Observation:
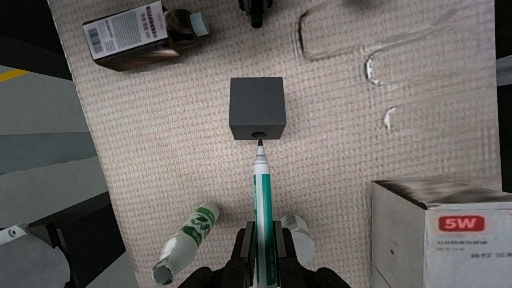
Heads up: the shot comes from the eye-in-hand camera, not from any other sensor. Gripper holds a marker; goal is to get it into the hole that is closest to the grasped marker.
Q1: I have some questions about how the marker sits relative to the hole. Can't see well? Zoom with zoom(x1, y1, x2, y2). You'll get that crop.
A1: zoom(210, 90, 310, 190)
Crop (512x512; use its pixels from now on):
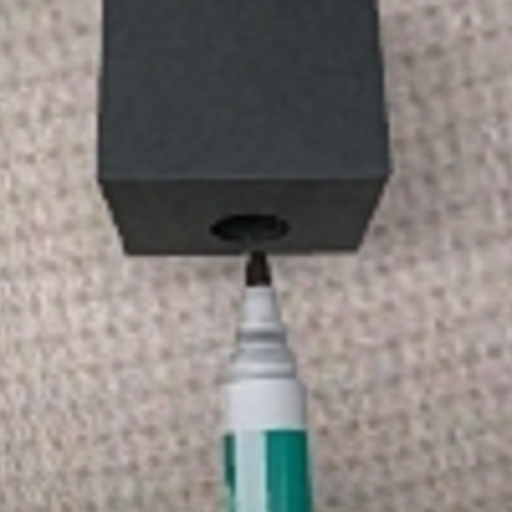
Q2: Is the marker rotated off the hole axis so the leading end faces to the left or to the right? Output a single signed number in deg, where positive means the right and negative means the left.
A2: -1
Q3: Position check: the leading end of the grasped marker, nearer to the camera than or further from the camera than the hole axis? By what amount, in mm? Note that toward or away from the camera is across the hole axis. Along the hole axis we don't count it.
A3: Hard to tell from this view: probably between 16.0 mm nearer and 4.0 mm nearer. A closer look or another angle would help.
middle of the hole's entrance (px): [250, 229]
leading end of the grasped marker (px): [256, 250]
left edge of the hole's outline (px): [211, 230]
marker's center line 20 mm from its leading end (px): [261, 349]
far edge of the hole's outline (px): [251, 243]
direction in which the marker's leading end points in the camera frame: [-0.04, -0.96, 0.29]
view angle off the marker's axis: 71°
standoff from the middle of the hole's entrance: 7.1 mm
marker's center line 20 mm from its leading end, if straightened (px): [259, 349]
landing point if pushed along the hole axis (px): [255, 216]
